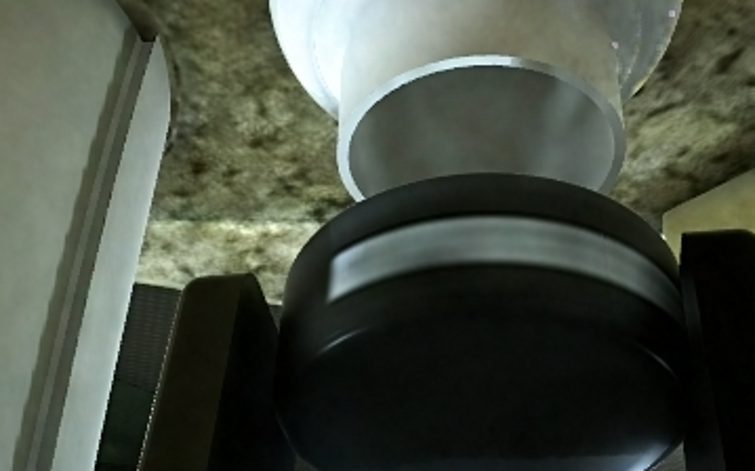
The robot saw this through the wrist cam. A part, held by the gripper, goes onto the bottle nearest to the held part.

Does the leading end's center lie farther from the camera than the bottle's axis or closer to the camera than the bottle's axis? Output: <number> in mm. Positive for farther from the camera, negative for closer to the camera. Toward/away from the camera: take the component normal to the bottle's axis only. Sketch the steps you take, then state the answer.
Leading end at x=481, y=311, bottle at x=480, y=162
Gap along the axis ≈ 18.1 mm
Pushed straight on, it lands at x=476, y=172
Its miss has a component of 9.0 px farther from the camera
Scale that way ≈ 5.78 px/mm
Offset = 9.0 / 5.78 = 1.6 mm
Answer: +1.6

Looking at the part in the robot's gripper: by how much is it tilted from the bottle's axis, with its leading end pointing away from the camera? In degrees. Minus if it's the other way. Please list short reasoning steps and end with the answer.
Leading end at x=481, y=311
10 mm back along its center line: x=483, y=393
If it were straight, that would be at x=484, y=399
The difference has a component of 5.1 px closer to the camera
At about 4.38 px/mm, that's 5.1 / 4.38 = 1.2 mm
Its back end leans asin(1.2 / 10) = 7° that way, so its leading end points farther from the camera
Answer: +7

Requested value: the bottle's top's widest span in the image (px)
288

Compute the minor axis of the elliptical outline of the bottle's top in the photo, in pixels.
189

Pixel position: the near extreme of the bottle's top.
x=477, y=54

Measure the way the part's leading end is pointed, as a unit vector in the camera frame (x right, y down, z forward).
[0.01, -0.82, 0.57]

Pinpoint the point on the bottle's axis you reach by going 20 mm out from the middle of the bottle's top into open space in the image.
x=486, y=319

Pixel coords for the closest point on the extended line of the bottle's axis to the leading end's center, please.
x=485, y=303
